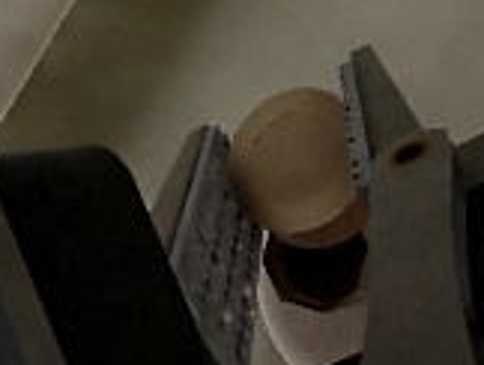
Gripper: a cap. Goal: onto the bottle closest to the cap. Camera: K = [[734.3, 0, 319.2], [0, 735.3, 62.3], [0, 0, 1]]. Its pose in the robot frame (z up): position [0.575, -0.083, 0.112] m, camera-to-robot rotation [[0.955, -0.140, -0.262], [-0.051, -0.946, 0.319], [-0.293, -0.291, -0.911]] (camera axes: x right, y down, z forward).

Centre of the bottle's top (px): [313, 253]
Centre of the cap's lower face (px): [319, 177]
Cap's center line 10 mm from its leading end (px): [302, 163]
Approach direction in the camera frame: [0.29, 0.29, 0.91]
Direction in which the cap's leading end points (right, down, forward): [0.33, 0.41, 0.85]
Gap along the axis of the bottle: 8 mm
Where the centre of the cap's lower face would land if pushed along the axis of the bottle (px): [330, 183]
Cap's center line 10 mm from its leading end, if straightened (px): [304, 170]
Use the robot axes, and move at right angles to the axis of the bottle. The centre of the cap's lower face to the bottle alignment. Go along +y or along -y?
-y
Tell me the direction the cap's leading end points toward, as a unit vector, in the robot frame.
[0.04, -0.14, -0.99]
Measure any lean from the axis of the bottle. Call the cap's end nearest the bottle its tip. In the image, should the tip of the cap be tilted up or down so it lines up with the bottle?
up
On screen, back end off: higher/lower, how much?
Higher, 7°
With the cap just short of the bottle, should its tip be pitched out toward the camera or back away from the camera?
Back away from the camera
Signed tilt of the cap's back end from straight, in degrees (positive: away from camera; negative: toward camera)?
+5°
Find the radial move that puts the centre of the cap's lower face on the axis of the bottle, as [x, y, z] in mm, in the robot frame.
[-4.5, -14.5, 0.0]
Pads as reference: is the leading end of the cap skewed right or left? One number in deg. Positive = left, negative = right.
0
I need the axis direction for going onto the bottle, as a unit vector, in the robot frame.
[0.00, 0.00, -1.00]
